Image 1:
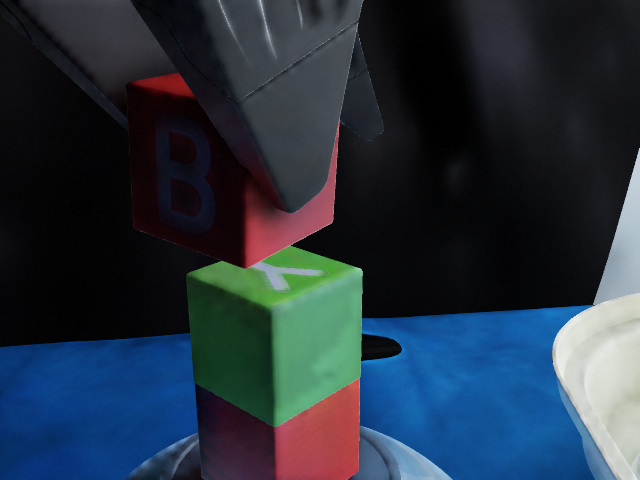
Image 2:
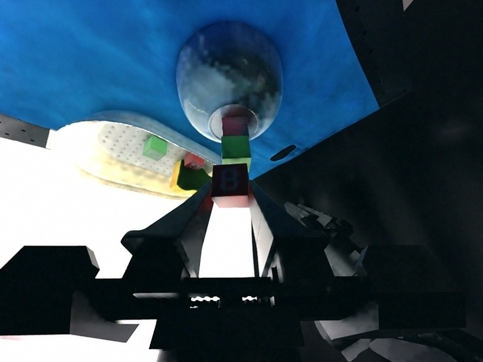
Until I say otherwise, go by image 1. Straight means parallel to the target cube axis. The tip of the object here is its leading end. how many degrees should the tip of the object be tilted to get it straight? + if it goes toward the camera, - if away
+4°

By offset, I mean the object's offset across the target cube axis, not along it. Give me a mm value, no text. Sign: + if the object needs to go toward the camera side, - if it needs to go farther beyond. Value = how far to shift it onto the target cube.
-14

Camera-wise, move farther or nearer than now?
Farther

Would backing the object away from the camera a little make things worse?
No

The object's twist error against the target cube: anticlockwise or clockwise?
The twist error is anticlockwise.

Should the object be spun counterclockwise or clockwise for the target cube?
Clockwise

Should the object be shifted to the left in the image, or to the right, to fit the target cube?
It should be shifted to the right.

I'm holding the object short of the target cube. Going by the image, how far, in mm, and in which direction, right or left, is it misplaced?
8 mm, left

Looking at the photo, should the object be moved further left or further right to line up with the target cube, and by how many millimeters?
Further right, 8 mm

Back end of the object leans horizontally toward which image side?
Right

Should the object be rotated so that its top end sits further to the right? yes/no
no

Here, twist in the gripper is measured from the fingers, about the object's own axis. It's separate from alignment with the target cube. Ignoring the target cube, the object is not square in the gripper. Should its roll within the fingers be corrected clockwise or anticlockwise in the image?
Clockwise

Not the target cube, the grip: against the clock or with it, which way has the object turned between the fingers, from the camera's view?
against
